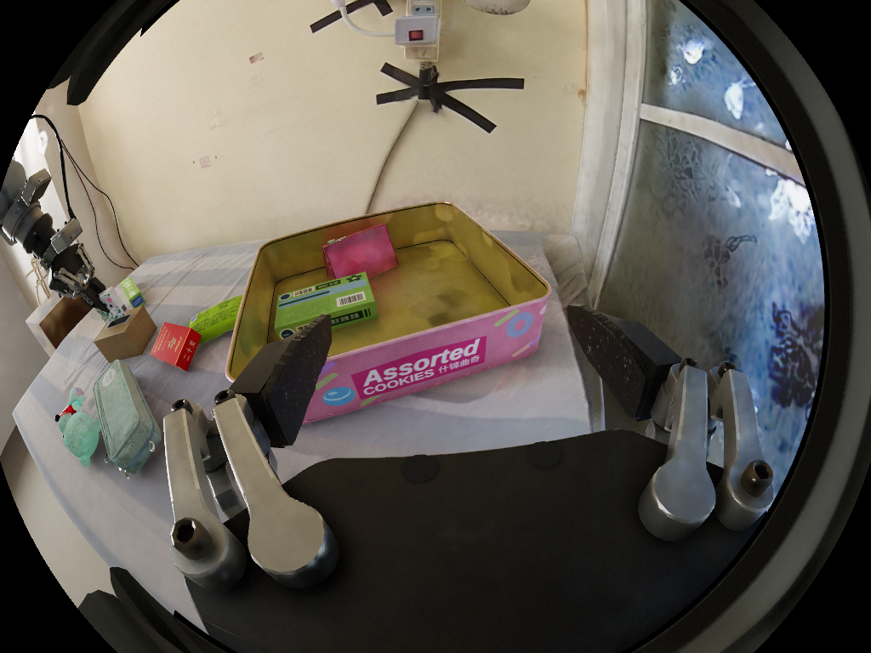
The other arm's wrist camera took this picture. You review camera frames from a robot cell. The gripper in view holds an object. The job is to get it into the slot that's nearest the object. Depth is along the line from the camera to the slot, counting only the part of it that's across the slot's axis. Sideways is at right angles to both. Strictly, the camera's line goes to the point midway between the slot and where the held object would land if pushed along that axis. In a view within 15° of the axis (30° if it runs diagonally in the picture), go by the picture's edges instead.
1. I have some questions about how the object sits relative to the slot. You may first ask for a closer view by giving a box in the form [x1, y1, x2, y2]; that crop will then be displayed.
[60, 250, 160, 350]
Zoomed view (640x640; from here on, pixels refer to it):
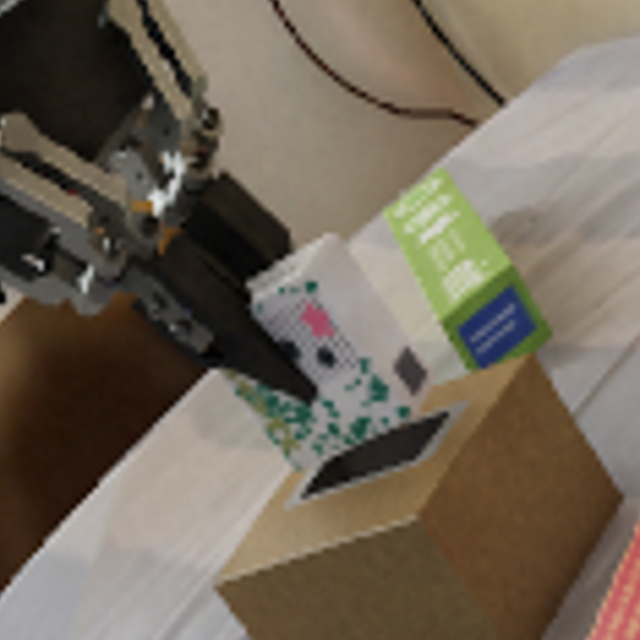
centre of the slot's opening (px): (373, 455)
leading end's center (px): (366, 427)
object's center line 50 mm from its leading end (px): (261, 283)
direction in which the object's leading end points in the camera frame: [0.06, 0.68, 0.73]
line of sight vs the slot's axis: 73°
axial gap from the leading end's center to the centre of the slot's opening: 8.1 mm
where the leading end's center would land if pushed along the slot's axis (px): (382, 451)
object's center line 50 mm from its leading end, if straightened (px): (272, 271)
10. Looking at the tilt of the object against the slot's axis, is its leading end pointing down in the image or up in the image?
up
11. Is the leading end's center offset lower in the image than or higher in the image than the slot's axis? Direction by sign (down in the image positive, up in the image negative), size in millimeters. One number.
-2.9
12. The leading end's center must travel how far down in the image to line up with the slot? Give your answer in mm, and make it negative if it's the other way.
2.9
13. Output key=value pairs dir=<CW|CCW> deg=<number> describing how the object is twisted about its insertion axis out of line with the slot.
dir=CCW deg=5
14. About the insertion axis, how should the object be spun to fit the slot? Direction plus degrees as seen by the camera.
CW 5°
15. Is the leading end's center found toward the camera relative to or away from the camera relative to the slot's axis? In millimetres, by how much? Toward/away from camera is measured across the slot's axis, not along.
Unclear from this view: probably between 18.0 mm toward and 4.0 mm away. A closer look or another angle would help.
